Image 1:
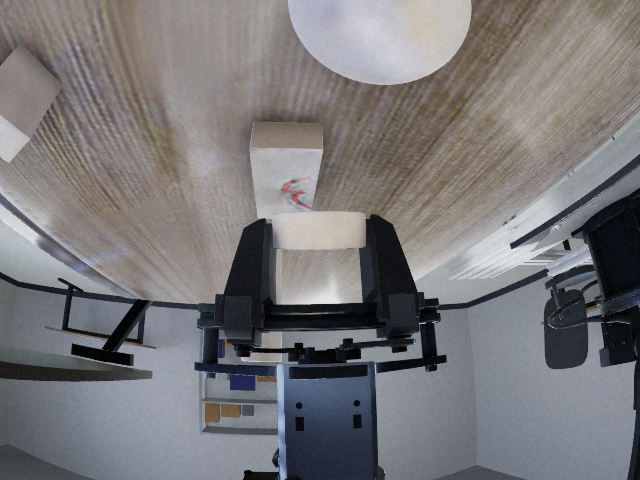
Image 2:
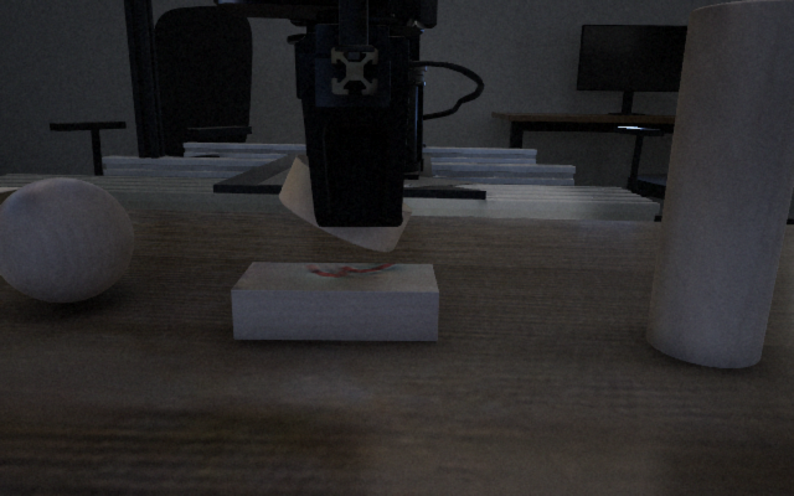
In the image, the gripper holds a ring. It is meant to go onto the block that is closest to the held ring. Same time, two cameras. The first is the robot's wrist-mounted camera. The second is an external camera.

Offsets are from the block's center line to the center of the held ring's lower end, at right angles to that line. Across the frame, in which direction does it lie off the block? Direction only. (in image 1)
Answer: right

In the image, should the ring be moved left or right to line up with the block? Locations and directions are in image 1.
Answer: Left

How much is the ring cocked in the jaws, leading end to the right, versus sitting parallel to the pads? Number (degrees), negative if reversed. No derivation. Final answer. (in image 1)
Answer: 0

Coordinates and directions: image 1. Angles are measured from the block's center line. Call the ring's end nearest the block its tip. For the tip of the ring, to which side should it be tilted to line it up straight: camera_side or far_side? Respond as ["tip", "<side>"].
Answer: ["tip", "far_side"]

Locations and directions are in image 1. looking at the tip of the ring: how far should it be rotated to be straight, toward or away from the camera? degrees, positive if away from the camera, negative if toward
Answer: +25°

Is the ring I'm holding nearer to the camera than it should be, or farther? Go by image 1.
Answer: It's nearer than it should be.

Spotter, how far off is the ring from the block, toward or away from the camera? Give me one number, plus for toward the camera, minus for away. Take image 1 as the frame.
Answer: +1 mm
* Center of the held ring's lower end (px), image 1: (318, 213)
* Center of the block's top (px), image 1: (284, 190)
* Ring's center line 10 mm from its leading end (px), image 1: (319, 236)
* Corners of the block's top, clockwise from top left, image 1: (248, 147), (323, 150), (309, 220), (257, 219)
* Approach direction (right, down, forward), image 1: [-0.03, -0.92, 0.40]
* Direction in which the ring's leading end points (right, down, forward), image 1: [-0.01, -1.00, -0.03]
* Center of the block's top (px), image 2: (339, 275)
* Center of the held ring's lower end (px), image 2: (336, 223)
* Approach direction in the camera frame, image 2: [-0.02, 0.97, 0.25]
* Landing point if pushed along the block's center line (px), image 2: (337, 261)
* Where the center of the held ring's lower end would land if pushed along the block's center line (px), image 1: (318, 189)

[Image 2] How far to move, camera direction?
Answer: 16 mm toward the camera.

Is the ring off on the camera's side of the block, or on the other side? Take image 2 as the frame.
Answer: the other side

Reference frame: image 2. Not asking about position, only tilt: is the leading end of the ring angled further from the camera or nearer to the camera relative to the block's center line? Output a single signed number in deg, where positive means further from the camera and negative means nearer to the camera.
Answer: 0
